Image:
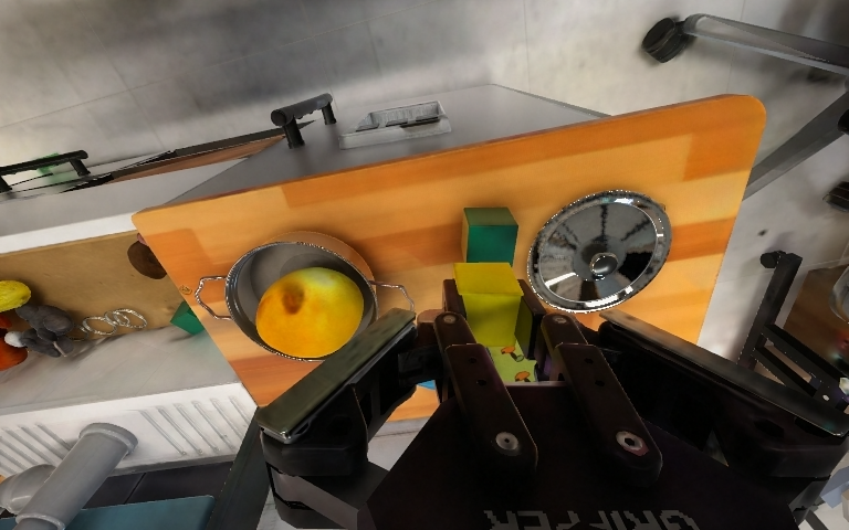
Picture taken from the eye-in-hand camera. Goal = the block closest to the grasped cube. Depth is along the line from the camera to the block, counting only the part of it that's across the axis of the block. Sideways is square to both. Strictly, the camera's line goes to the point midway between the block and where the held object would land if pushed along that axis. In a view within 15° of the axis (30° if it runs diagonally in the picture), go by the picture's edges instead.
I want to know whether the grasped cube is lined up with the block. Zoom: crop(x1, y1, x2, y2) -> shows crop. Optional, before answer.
crop(390, 190, 570, 370)
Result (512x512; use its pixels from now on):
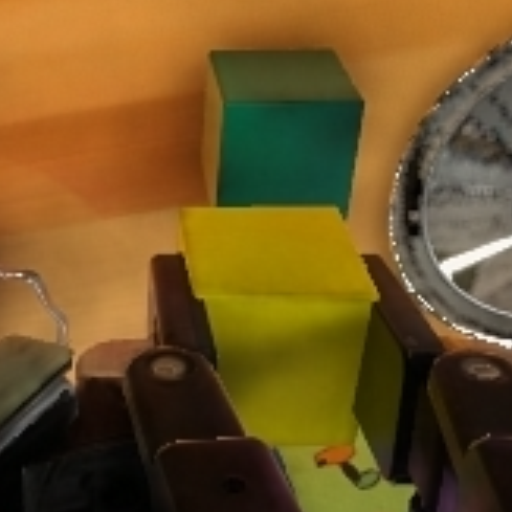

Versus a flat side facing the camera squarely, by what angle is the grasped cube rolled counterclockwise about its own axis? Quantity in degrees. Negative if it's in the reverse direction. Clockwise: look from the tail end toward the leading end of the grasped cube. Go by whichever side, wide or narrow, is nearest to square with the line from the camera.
-17

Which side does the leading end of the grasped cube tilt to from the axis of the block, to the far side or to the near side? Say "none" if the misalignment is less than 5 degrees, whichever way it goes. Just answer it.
none

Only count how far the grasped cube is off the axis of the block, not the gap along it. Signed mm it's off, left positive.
13 mm

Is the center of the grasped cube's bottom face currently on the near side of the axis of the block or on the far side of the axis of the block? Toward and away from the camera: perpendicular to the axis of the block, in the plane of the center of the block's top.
far side

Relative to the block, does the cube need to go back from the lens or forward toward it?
Forward toward the lens, 2 mm.
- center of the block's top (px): x=287, y=165
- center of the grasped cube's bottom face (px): x=252, y=277
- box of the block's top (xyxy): [213, 99, 367, 226]
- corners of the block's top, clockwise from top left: x=222, y=100, x=367, y=99, x=347, y=225, x=213, y=226
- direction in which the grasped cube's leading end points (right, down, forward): [-0.01, -0.49, 0.87]
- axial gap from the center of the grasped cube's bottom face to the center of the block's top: 32 mm
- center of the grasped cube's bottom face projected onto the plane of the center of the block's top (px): x=229, y=194
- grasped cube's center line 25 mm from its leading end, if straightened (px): x=275, y=364
